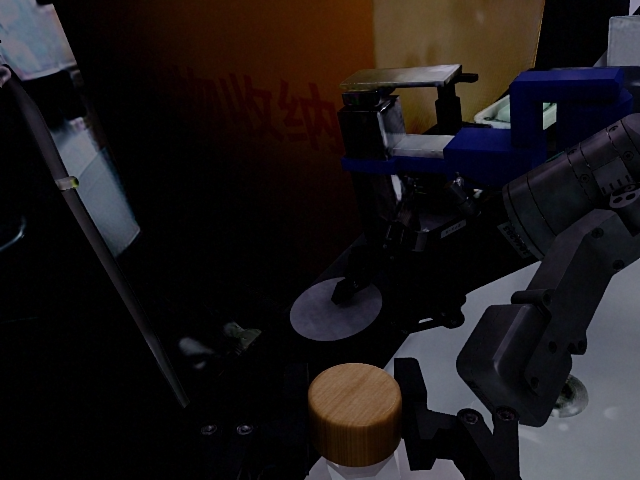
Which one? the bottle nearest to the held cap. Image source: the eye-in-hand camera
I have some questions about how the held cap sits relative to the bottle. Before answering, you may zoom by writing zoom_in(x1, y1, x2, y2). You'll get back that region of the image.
zoom_in(250, 310, 420, 480)
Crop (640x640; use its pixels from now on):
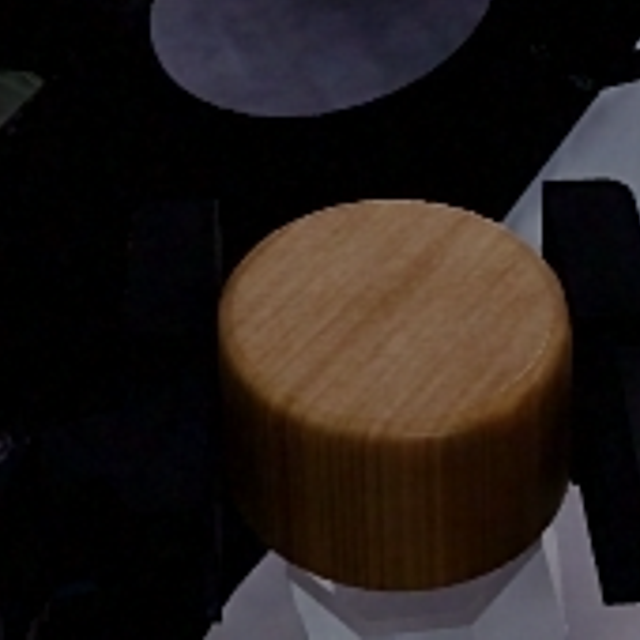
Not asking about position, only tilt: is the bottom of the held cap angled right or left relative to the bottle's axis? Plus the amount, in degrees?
left, 12°
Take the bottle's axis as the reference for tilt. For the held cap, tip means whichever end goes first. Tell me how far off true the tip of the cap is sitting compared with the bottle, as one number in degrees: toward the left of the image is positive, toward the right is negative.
12°
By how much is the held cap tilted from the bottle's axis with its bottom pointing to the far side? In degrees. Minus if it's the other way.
-6
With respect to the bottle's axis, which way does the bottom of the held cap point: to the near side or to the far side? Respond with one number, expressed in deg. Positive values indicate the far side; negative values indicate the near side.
-6
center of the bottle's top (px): [411, 512]
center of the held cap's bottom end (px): [396, 456]
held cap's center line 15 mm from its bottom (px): [392, 319]
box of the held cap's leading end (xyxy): [224, 337, 570, 595]
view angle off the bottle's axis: 36°
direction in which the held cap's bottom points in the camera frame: [0.05, 0.91, 0.41]
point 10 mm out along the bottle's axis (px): [388, 441]
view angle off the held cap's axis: 45°
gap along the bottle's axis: 8.3 mm
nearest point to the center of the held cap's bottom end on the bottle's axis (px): [392, 454]
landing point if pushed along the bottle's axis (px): [415, 514]
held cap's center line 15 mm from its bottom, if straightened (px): [360, 342]
